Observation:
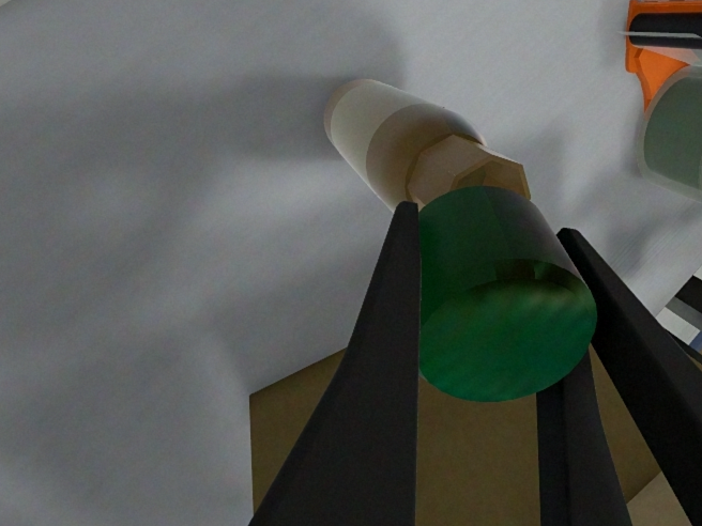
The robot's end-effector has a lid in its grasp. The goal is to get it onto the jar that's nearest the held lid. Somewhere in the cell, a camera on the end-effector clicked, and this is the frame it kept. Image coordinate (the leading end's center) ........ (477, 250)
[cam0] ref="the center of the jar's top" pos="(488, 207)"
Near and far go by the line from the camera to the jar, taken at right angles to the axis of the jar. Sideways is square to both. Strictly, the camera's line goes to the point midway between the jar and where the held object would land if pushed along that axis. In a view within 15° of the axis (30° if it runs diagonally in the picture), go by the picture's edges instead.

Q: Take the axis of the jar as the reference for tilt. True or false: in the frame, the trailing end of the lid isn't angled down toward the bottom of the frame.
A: False
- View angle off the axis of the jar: 43.0°
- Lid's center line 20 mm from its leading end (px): (499, 330)

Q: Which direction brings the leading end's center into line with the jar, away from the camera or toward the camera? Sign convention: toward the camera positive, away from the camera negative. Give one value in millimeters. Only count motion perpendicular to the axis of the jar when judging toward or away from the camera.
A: -4.9

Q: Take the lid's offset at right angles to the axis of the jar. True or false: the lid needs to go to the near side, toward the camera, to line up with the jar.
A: False

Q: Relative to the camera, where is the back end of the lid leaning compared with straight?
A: Toward the camera

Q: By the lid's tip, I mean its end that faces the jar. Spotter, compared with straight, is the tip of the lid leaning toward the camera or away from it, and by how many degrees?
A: Away from the camera, 11.2°

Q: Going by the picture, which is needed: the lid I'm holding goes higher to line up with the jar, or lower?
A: higher
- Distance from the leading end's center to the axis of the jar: 10.2 mm
